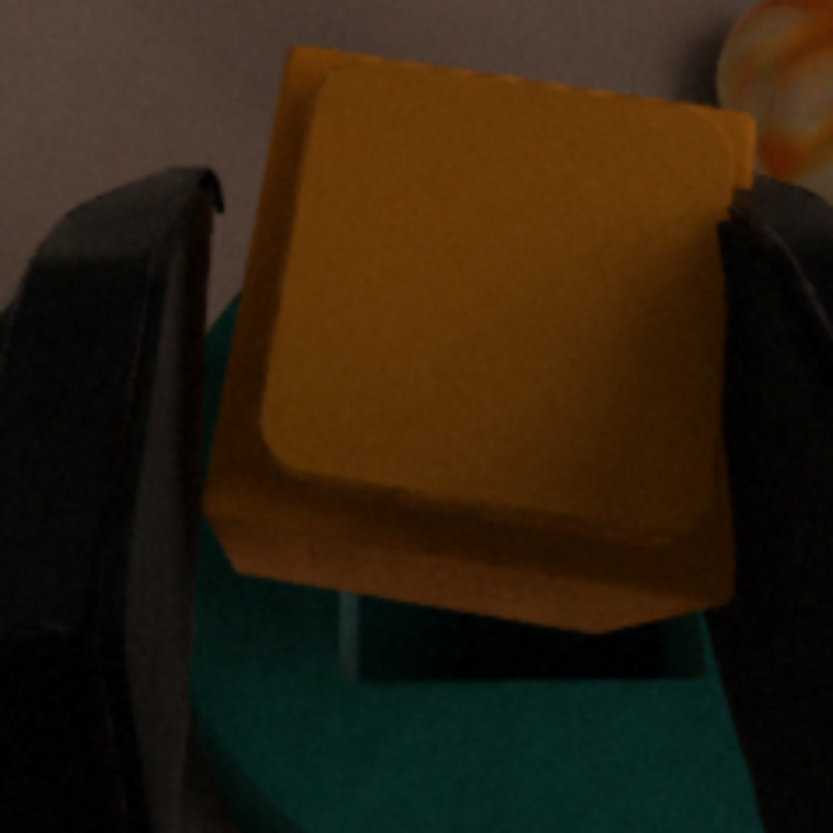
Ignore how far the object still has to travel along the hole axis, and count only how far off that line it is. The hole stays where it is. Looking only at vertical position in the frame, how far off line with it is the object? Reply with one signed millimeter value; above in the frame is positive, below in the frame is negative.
+3 mm

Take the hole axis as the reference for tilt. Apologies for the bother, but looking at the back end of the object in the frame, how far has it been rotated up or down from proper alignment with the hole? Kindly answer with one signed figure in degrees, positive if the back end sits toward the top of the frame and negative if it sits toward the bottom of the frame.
-6.8°

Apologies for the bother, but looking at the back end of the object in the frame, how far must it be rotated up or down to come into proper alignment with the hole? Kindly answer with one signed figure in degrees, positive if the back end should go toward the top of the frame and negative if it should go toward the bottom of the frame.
+6.8°

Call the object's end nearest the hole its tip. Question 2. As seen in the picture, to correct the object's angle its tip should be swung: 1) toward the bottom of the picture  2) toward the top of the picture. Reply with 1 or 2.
1

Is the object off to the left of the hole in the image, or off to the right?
It's off to the left.

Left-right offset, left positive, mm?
6 mm

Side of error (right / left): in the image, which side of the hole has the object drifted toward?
Left

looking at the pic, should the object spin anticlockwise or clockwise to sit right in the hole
anticlockwise

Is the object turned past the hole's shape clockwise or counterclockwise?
clockwise

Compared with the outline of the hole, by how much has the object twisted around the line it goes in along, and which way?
Clockwise, 9.1°.

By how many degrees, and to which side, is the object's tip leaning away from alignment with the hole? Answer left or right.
5.7 degrees, left

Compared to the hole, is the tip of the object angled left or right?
Left.

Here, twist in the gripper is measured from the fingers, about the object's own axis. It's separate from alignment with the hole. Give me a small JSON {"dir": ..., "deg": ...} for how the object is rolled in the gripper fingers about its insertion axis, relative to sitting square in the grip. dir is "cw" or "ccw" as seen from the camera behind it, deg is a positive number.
{"dir": "cw", "deg": 9.2}

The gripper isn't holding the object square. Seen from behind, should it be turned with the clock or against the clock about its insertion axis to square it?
It should be turned against the clock.

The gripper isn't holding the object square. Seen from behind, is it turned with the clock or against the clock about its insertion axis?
It's turned with the clock.
